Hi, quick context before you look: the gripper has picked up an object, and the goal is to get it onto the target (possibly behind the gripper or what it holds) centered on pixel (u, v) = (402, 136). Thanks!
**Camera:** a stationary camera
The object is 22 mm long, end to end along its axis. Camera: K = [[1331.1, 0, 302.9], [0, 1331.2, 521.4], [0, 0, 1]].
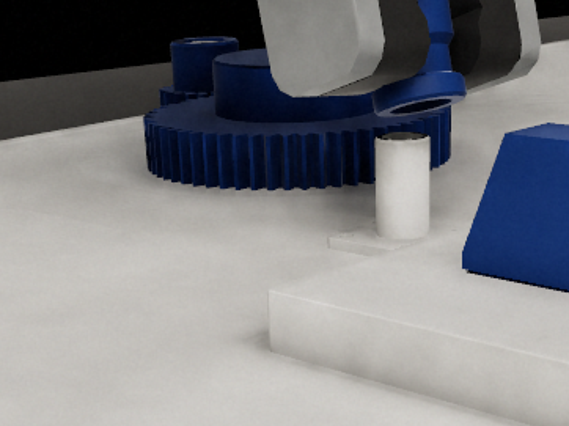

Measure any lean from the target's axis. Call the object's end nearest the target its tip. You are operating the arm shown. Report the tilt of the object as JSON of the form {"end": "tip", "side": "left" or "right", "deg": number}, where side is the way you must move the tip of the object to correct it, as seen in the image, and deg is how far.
{"end": "tip", "side": "left", "deg": 9.3}
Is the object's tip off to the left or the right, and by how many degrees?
The right, 9.3°
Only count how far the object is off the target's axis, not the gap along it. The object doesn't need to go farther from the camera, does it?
Yes, it does.
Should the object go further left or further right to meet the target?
left
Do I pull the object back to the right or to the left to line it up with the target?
left
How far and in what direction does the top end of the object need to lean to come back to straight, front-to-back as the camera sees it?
16.6° toward the camera
